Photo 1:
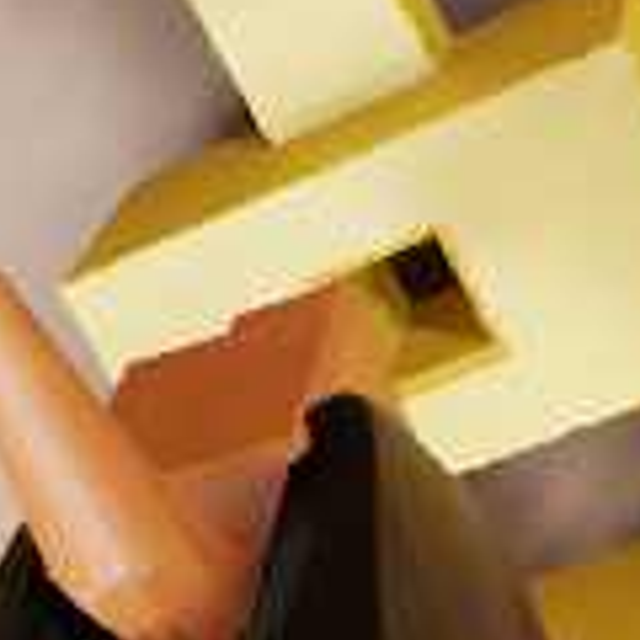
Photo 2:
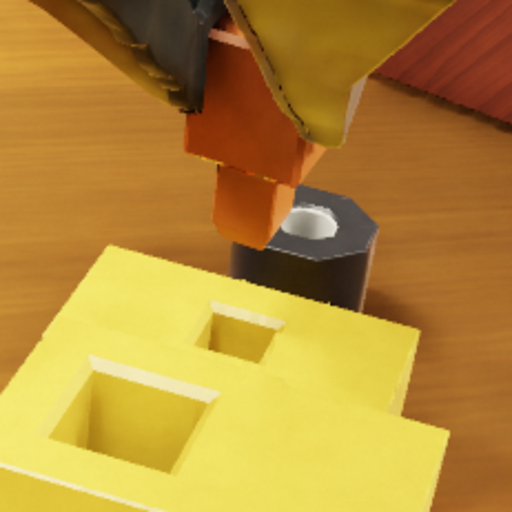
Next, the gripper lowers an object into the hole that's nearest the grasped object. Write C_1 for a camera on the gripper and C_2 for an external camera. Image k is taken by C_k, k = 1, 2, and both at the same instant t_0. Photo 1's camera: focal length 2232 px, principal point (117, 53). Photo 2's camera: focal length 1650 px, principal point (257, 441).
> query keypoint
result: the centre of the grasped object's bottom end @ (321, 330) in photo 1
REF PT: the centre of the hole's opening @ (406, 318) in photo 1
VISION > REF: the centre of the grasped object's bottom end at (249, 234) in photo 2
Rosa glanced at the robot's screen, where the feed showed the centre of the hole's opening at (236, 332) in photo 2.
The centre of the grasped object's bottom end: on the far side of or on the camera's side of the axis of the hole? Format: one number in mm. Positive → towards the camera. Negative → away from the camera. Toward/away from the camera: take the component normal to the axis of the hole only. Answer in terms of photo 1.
+2.6

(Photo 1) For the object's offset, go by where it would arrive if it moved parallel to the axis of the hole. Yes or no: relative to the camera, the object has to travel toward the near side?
No

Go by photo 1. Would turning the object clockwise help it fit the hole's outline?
No.

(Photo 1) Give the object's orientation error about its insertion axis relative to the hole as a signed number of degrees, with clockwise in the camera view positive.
5°

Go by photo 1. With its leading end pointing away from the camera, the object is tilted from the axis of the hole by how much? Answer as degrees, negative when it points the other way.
-2

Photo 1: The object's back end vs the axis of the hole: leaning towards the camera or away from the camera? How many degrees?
2° away

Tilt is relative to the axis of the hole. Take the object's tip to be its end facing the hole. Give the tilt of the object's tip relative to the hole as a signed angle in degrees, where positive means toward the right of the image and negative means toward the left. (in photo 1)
-2°

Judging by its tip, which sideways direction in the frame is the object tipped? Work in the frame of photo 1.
Left

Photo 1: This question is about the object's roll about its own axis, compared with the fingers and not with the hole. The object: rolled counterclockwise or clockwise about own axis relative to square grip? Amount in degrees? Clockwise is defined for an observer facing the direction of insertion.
4° clockwise
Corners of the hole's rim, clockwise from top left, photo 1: (312, 285), (436, 232), (502, 352), (378, 402)
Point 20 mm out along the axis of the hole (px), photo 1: (357, 458)
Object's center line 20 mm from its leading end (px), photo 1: (264, 498)
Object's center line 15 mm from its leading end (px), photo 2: (263, 131)
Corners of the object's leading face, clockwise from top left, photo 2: (234, 213), (283, 229), (264, 255), (214, 239)
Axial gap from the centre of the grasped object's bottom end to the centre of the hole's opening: 11.4 mm
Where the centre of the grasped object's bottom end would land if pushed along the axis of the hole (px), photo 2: (238, 308)
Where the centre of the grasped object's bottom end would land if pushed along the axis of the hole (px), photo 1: (351, 259)
